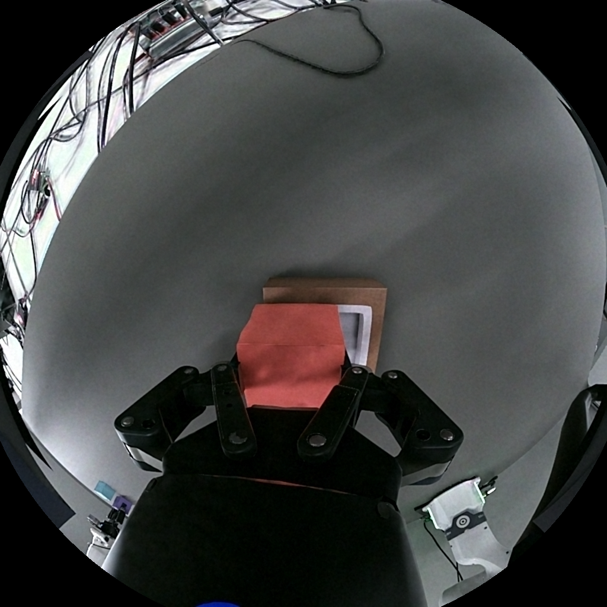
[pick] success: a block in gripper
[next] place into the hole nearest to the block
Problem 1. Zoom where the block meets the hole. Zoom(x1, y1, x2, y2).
zoom(200, 240, 410, 450)
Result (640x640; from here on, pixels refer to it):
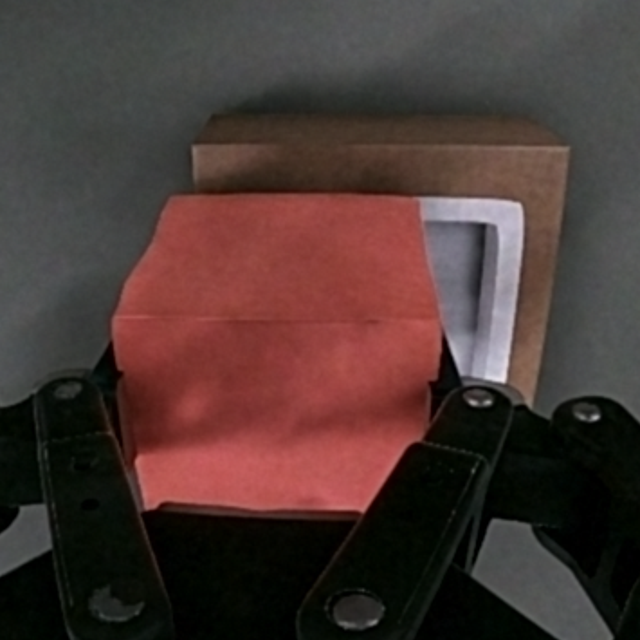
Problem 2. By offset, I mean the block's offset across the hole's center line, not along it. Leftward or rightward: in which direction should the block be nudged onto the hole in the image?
Rightward
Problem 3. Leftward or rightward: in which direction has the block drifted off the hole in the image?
Leftward
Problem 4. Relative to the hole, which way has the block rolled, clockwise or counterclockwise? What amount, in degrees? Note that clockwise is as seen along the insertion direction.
0°
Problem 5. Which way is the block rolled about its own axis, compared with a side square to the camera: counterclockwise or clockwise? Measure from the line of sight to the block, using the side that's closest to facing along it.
counterclockwise
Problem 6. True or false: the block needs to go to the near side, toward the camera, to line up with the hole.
False
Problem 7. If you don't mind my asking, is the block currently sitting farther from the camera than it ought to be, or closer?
closer
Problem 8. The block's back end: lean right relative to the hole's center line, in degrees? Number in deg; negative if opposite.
-1
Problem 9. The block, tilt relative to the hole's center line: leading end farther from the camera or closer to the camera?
closer
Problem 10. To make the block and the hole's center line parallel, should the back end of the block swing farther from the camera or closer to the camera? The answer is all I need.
closer
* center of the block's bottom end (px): (297, 299)
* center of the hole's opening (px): (377, 323)
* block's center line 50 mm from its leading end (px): (288, 420)
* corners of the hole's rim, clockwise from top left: (255, 219), (503, 219), (480, 409), (262, 412)
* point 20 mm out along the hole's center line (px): (383, 361)
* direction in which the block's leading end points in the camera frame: [0.01, -0.36, 0.93]
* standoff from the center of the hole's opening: 6 mm
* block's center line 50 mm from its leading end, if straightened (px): (292, 412)
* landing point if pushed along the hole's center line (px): (297, 290)
